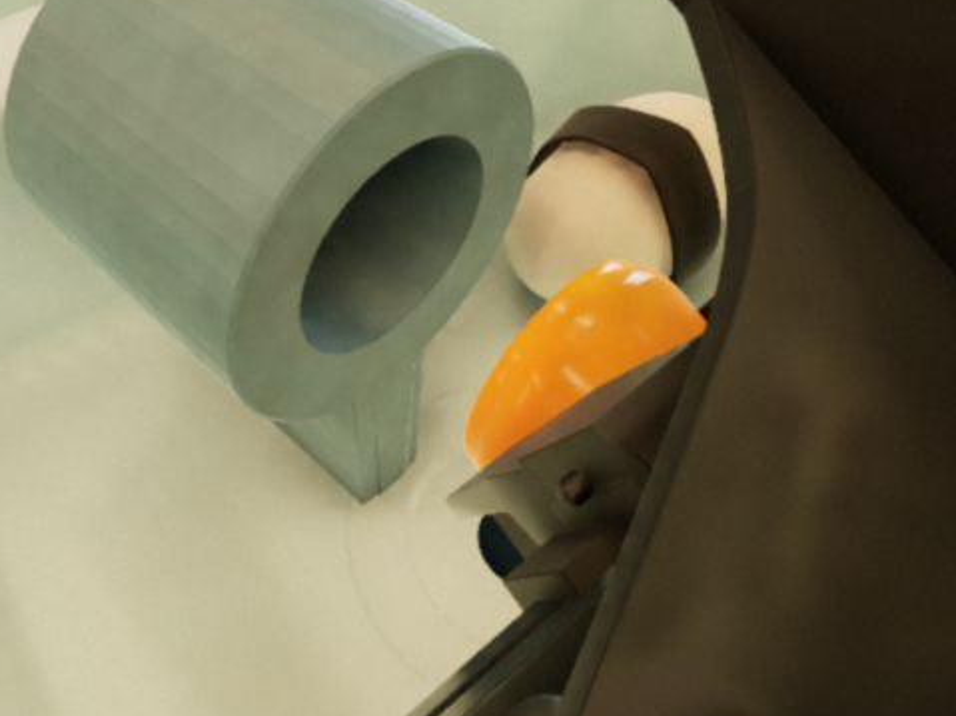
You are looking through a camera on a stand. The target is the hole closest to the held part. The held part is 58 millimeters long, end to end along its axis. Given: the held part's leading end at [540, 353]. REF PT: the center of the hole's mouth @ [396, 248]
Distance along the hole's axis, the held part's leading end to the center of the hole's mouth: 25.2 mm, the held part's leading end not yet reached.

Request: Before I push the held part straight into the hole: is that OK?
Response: Not yet. Tilt the held part's tail end 2.8° toward the viewer, pivoting on its leading end. Shift the held part 1.5 mm away from the viewer. Then guide it straight in.
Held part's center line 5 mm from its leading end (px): [573, 379]
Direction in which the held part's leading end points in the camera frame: [-0.67, -0.55, 0.51]
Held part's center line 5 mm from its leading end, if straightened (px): [573, 377]
